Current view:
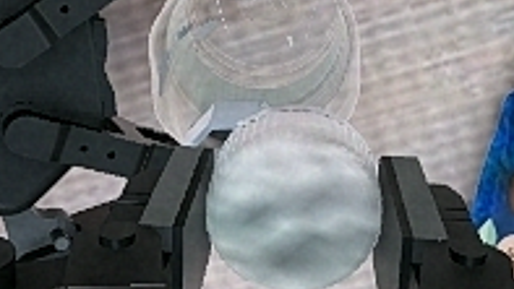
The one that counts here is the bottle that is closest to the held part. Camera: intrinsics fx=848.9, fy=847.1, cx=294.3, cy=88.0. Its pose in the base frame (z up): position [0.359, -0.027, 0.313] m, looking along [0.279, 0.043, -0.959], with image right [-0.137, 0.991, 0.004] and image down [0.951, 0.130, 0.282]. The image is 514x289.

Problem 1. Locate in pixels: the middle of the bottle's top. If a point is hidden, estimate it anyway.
(238, 178)
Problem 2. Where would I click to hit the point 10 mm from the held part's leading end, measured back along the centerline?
(294, 202)
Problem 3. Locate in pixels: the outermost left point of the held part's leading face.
(214, 174)
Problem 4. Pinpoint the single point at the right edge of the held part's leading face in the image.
(375, 186)
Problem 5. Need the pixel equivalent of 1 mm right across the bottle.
5.0
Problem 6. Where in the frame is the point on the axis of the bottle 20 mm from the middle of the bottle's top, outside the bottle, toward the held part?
(232, 221)
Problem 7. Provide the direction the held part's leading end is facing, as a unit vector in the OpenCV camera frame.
[0.02, -0.29, 0.96]
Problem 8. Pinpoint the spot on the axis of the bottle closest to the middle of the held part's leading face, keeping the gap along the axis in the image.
(237, 189)
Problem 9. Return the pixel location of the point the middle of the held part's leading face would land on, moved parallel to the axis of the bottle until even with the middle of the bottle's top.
(295, 169)
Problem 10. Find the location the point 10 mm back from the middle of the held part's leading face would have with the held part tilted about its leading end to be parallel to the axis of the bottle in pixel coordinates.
(295, 201)
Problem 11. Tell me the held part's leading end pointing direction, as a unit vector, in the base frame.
[-0.02, 0.02, -1.00]
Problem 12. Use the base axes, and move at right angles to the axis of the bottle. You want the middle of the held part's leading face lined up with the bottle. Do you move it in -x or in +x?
+x
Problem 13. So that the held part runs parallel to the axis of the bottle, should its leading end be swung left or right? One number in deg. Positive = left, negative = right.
1
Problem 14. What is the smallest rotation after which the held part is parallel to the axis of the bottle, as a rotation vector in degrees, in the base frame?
[-1, -1, 0]
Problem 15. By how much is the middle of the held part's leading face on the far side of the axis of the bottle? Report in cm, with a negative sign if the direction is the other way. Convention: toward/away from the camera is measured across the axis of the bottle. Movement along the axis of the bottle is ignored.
-0.27
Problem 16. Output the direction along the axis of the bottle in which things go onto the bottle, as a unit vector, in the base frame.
[0.00, 0.00, -1.00]
